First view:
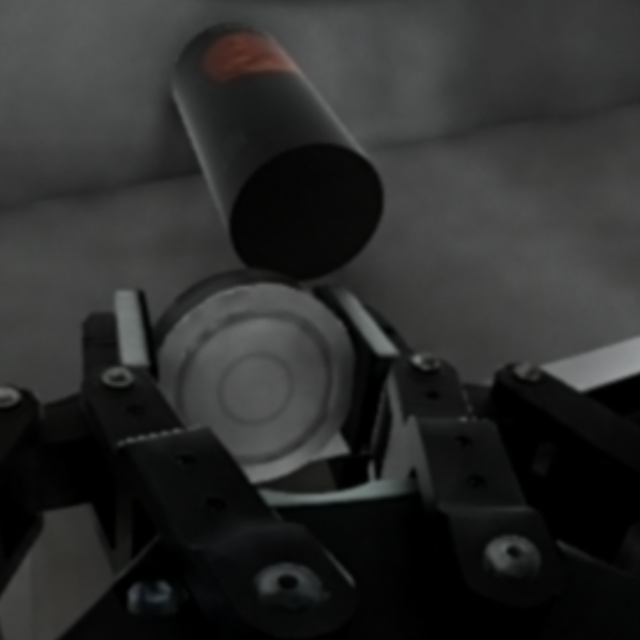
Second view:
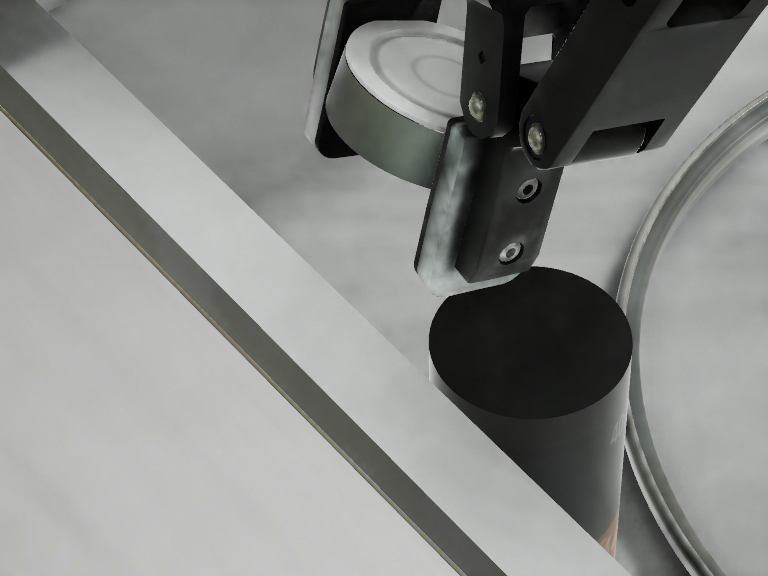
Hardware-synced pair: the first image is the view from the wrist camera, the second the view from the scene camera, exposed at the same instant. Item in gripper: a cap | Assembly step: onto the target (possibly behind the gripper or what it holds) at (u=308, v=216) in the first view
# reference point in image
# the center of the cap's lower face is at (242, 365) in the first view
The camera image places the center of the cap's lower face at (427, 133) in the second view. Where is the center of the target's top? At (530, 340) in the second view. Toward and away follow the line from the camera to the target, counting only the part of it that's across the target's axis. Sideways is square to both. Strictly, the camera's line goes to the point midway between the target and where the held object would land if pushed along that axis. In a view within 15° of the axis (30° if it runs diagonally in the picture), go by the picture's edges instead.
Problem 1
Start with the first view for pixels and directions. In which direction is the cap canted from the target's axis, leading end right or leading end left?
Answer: left

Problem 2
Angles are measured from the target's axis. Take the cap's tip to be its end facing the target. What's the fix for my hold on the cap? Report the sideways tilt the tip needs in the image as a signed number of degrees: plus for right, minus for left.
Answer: 8°

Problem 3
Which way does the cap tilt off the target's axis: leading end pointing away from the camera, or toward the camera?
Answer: away

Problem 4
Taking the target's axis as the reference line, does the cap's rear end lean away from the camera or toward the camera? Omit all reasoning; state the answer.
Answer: toward

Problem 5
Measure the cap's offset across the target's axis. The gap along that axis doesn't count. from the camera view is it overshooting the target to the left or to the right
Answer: to the left

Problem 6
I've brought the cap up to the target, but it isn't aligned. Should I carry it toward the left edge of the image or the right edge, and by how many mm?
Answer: The right edge, 26.2 mm
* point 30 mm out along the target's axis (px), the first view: (349, 293)
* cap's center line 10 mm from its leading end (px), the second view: (444, 89)
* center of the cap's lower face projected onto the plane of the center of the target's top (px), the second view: (429, 276)
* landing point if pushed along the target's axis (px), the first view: (206, 251)

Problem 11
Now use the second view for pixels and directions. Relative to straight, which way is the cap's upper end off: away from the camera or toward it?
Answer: Its upper end is off away from the camera.

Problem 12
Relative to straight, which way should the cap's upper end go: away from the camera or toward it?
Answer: Its upper end should go toward the camera.

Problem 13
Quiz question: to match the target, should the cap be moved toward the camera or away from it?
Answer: Toward it
